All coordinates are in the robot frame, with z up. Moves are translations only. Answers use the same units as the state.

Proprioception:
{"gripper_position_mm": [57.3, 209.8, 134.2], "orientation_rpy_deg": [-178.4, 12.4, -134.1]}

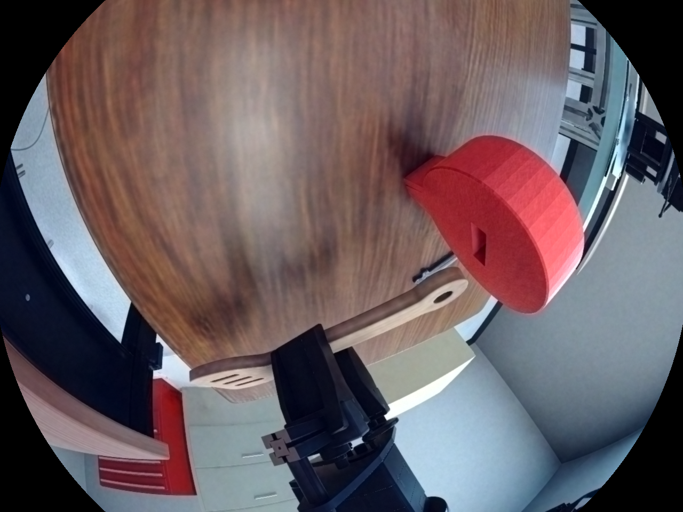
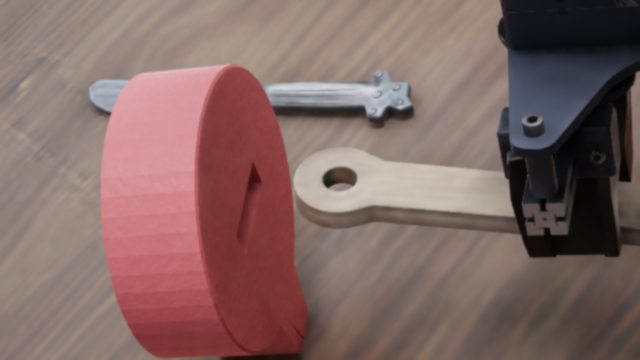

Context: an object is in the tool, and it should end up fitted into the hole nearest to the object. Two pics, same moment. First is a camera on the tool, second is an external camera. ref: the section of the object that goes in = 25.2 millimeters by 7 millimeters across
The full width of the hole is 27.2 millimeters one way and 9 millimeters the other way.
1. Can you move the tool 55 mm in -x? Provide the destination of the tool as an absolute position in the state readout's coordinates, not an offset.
[2.3, 209.8, 134.2]
